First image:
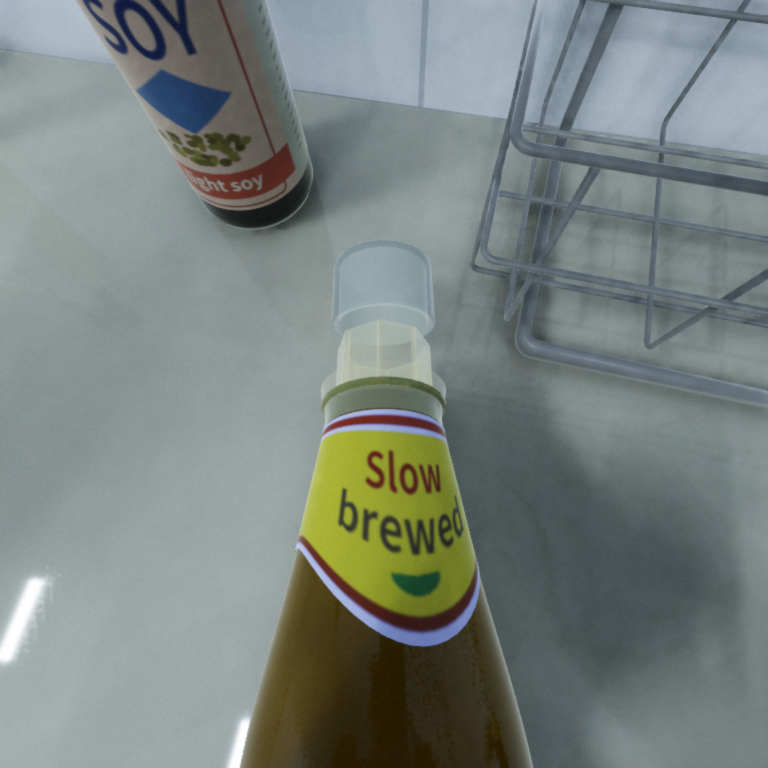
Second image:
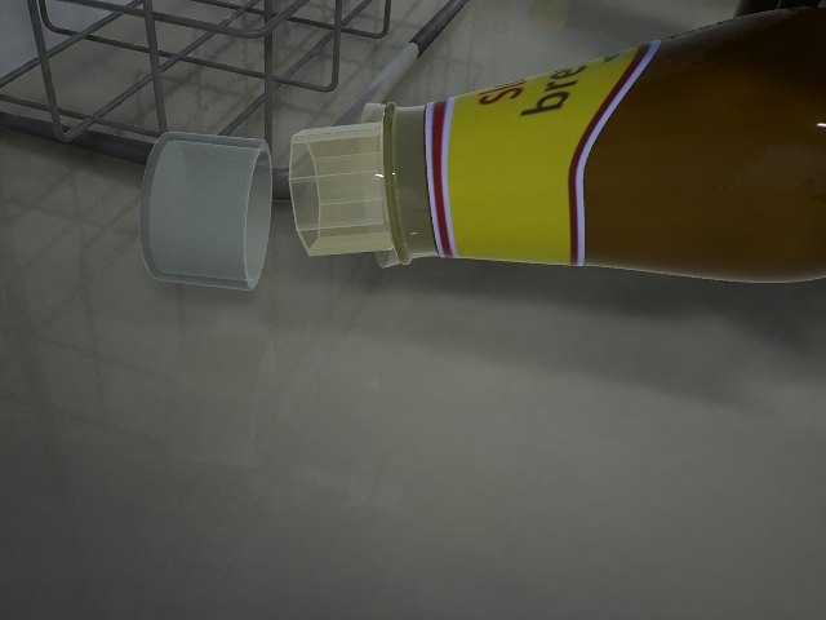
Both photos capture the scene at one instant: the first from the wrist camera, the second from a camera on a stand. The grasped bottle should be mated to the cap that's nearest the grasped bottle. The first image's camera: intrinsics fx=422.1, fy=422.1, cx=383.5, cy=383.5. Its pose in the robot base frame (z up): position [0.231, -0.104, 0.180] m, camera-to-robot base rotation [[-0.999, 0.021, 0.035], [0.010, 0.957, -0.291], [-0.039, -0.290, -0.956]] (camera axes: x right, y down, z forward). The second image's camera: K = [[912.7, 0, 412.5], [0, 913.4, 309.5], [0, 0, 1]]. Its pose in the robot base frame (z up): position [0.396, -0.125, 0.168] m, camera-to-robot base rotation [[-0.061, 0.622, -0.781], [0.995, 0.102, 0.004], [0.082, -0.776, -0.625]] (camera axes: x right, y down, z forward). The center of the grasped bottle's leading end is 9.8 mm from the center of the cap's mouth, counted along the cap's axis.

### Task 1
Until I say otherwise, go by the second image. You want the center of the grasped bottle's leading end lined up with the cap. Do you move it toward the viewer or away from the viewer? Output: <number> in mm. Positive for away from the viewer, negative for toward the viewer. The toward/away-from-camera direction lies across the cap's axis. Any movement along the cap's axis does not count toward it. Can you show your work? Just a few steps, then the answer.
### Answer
The second image: leading end at (305, 192), cap at (258, 216)
The first image: leading end at (383, 347), cap at (383, 326)
Let g be the gap along the axis, d the offset away from the second image's camera, and s the offset downward in the second image
s ≈ -5.9 mm
In the second image it looks 9.1 mm out along the axis: 0.99 g + 0.17 d = 9.1
In the first image it looks 0.0 mm across the axis (right is positive): 0.86 d - 0.51 s = 0.0
Solving: g = 9.8 mm, d = -3.5 mm
Answer: +3.5
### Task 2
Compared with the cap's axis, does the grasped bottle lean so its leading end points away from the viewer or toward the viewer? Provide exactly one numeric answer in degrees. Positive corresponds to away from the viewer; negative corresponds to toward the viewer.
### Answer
+7
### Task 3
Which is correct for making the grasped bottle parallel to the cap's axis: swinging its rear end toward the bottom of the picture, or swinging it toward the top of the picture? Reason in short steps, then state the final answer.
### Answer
Leading end at (305, 192)
50 mm back along its center line: (549, 170)
If it were straight, that would be at (545, 217)
The difference has a component of 46.3 px toward the top of the picture
At about 4.96 px/mm, that's 46.3 / 4.96 = 9.3 mm
Its rear end leans asin(9.3 / 50) = 11° that way, so its leading end points toward the bottom of the picture
Answer: Down
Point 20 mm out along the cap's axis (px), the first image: (383, 388)
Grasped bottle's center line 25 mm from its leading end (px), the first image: (383, 427)
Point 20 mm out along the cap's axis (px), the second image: (352, 225)
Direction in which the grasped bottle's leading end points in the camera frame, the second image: [-0.99, 0.07, 0.13]
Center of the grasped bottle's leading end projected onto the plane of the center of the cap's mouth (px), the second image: (258, 187)
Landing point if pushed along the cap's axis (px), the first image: (383, 316)
